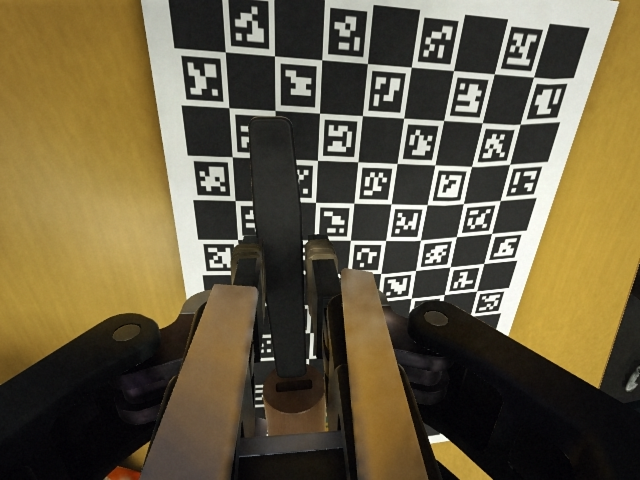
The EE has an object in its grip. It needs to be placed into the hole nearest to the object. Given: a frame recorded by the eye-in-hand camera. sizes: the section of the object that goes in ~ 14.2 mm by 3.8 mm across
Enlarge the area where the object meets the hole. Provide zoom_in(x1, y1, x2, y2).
zoom_in(230, 290, 370, 430)
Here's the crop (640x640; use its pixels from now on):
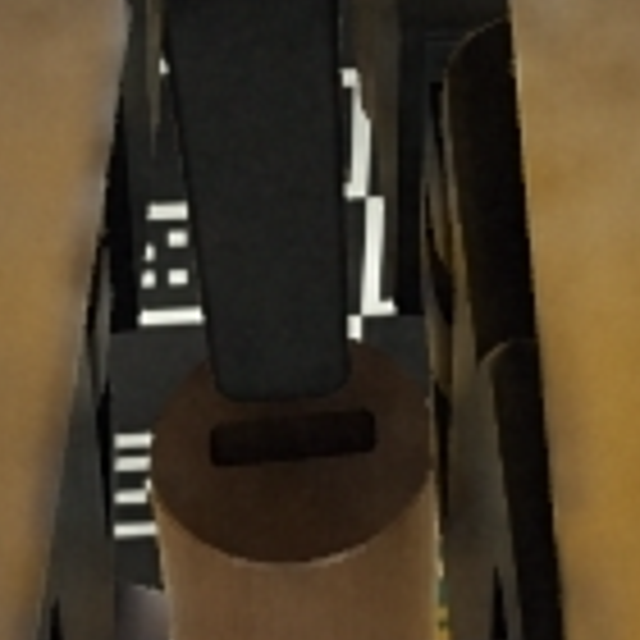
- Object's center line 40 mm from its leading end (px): (256, 37)
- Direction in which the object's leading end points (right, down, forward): [0.02, 0.89, 0.46]

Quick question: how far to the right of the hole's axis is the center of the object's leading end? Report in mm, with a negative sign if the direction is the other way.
-0.4
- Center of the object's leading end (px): (284, 390)
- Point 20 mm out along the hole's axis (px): (282, 276)
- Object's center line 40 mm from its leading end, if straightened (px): (260, 39)
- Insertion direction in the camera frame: [0.01, 0.89, 0.46]
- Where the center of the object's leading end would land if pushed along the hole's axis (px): (286, 414)

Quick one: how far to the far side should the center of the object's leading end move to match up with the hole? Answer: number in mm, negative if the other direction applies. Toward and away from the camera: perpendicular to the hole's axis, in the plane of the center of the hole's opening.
-2.7

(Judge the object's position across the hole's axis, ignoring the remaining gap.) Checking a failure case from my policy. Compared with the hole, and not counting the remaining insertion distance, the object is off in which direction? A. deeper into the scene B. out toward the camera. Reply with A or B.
A
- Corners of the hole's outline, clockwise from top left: (208, 423), (373, 407), (378, 452), (208, 469)

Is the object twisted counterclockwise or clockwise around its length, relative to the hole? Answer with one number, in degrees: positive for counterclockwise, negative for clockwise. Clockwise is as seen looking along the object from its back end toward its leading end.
0
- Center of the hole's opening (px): (293, 437)
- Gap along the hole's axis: 3.1 mm
